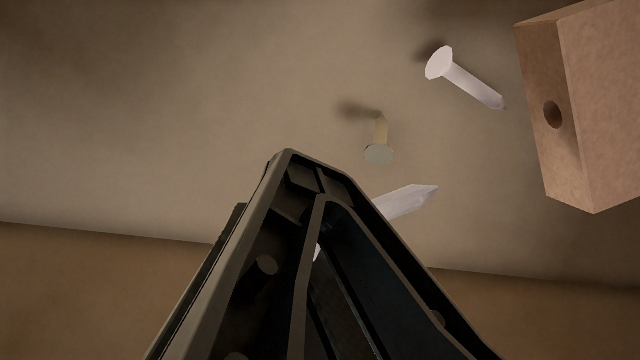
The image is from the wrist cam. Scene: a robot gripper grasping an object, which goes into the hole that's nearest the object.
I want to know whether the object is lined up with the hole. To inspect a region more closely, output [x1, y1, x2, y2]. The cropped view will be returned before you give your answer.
[360, 90, 620, 350]
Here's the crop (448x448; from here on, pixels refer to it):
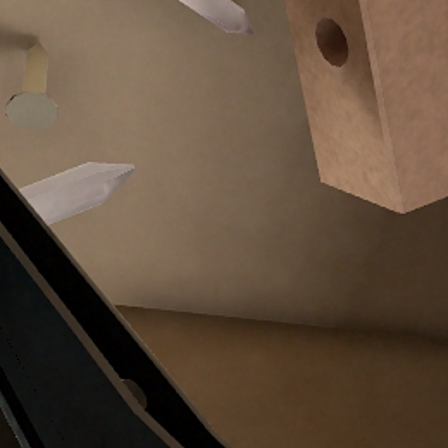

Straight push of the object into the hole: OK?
Not yet. Move the object 4.9 mm toward the top of the picture and 6.0 mm to the near side. Then guide it straight in.
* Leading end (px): (133, 167)
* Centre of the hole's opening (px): (331, 42)
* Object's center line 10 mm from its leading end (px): (42, 203)
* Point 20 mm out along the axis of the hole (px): (145, 110)
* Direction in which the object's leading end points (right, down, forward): [0.93, -0.35, 0.11]
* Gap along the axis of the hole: 21.1 mm
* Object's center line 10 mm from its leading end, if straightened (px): (42, 201)
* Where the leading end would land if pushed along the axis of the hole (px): (319, 99)
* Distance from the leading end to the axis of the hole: 7.7 mm
